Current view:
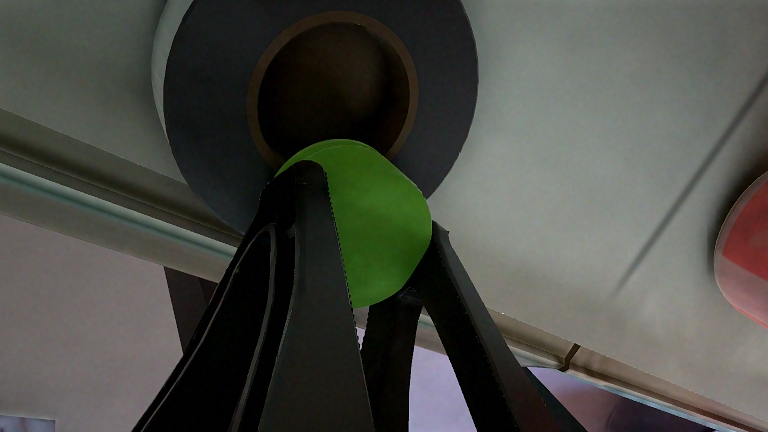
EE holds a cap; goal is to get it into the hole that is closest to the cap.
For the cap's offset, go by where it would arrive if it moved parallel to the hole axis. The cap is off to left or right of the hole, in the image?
Left
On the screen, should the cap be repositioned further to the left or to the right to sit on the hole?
It should be repositioned further to the right.
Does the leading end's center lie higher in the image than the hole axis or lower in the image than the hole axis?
Lower
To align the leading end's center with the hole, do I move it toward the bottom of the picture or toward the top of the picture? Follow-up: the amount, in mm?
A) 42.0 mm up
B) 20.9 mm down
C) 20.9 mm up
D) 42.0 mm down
C
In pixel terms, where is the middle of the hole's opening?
(337, 105)
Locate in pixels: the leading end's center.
(332, 205)
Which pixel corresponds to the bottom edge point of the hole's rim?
(339, 178)
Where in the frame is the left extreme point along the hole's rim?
(257, 114)
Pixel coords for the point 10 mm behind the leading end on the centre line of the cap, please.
(349, 225)
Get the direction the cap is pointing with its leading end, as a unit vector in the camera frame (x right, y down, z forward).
[-0.40, -0.41, 0.82]
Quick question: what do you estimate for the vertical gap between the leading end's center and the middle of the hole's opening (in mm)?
2.1 mm
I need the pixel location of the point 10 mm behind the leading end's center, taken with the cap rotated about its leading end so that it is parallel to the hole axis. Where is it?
(348, 225)
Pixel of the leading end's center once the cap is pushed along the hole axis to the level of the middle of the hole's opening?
(329, 201)
